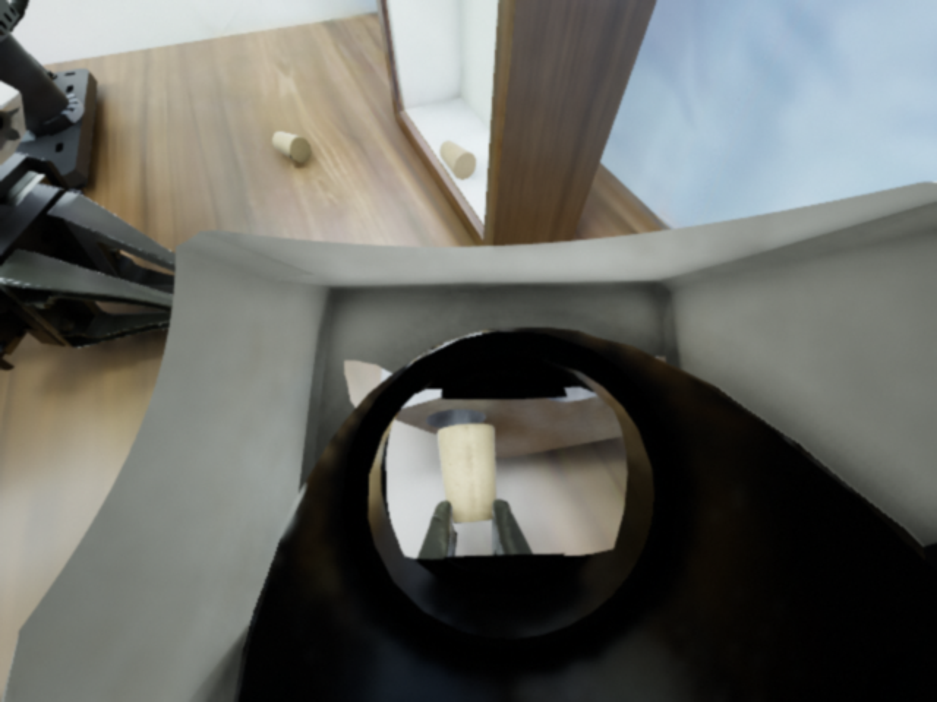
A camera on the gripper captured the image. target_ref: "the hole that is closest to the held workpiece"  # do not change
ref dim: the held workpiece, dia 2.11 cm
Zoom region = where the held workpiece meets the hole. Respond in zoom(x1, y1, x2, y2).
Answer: zoom(340, 360, 530, 550)
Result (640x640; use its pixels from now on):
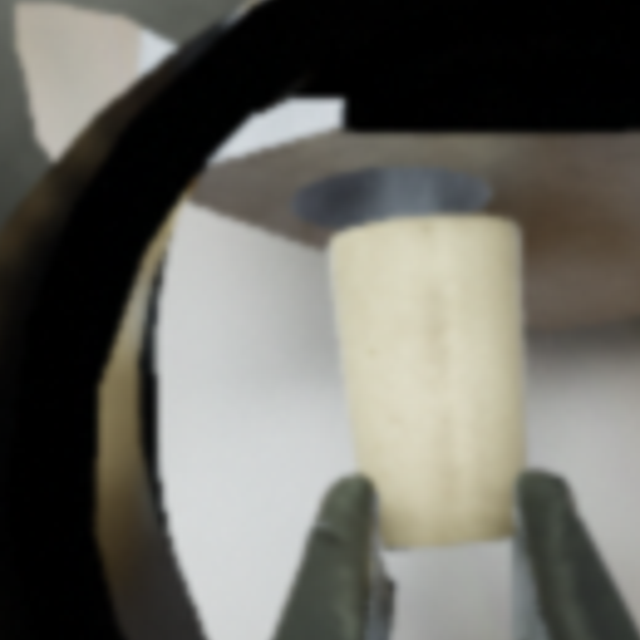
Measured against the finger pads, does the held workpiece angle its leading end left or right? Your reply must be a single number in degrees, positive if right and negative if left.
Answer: -3
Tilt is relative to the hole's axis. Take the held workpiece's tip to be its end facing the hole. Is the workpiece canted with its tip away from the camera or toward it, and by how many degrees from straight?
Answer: Tip toward the camera, 5°
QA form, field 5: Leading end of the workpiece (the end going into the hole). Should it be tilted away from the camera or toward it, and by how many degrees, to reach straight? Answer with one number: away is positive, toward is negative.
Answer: 5°
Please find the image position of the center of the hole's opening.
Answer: (390, 201)
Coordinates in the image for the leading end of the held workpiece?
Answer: (423, 236)
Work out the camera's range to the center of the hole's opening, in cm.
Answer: 13.1 cm
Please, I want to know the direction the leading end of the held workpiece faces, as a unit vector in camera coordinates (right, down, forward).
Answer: [-0.08, -0.91, 0.41]
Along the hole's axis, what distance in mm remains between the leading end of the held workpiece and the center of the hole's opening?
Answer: 3.5 mm
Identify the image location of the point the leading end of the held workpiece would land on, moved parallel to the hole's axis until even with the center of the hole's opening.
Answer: (421, 204)
